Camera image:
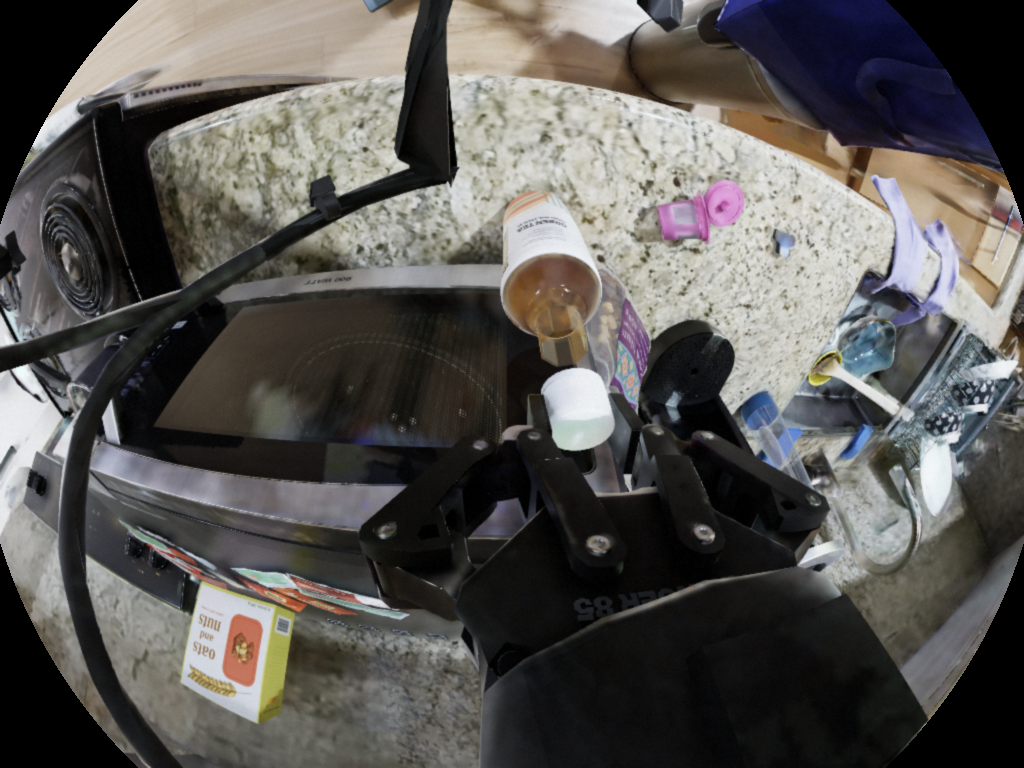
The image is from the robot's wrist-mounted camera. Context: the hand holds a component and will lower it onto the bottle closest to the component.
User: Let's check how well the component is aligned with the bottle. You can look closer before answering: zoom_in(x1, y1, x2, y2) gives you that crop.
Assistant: zoom_in(520, 300, 670, 450)
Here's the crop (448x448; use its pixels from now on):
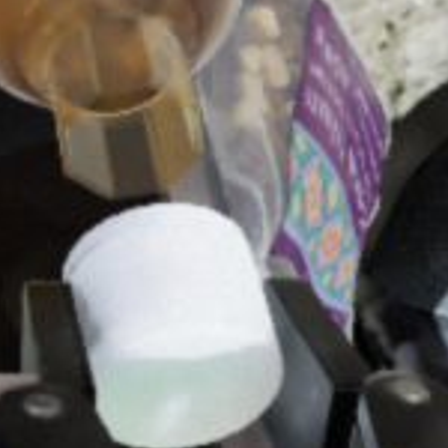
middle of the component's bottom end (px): (156, 271)
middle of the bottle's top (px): (131, 143)
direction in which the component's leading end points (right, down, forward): [-0.01, -0.73, 0.69]
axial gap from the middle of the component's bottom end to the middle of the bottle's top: 22.8 mm
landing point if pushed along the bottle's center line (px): (138, 180)
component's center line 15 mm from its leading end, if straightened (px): (169, 342)
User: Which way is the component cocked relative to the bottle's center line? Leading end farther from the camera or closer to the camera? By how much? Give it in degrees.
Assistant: 3° closer
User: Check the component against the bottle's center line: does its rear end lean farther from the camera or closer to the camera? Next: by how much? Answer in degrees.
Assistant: 3° farther
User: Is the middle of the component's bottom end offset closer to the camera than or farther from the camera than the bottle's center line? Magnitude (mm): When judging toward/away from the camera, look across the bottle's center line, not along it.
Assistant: 8.4 mm farther
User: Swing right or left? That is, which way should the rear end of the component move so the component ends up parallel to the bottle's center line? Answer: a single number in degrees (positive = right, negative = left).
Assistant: +1
